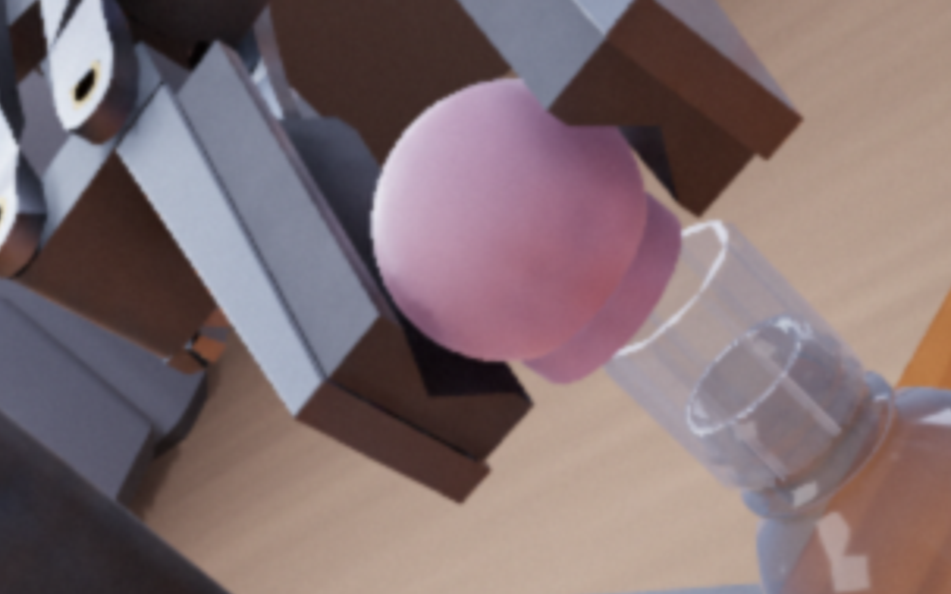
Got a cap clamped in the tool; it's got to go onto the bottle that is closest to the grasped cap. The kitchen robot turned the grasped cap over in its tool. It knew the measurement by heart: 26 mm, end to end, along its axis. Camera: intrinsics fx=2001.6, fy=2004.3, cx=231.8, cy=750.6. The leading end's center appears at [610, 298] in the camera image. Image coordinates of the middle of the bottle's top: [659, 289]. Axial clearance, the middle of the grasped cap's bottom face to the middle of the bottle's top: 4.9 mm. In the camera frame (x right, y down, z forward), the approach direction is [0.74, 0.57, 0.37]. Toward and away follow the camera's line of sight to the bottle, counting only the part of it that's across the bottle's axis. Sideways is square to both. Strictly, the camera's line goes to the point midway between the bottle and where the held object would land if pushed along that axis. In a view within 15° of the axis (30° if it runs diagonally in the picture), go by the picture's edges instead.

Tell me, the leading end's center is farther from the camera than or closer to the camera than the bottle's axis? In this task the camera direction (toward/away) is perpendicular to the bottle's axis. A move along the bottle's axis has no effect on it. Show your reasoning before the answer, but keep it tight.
Leading end at [610, 298], bottle at [659, 289]
Gap along the axis ≈ 4.9 mm
Pushed straight on, it lands at [644, 331]
Its miss has a component of 18.3 px closer to the camera
Scale that way ≈ 3.93 px/mm
Offset = 18.3 / 3.93 = 4.7 mm
So: closer

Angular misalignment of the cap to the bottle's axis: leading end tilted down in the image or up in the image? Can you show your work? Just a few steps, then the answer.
Leading end at [610, 298]
20 mm back along its center line: [451, 180]
If it were straight, that would be at [465, 157]
The difference has a component of 26.2 px down in the image
At about 11.32 px/mm, that's 26.2 / 11.32 = 2.3 mm
Its rear end leans asin(2.3 / 20) = 7° that way, so its leading end points up in the image
So: up
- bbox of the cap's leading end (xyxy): [541, 210, 684, 385]
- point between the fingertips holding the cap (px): [533, 258]
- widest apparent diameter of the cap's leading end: 210 px
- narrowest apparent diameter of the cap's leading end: 84 px
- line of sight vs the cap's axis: 65°
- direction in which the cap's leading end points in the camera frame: [0.80, 0.46, 0.39]
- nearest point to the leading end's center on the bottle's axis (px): [626, 256]
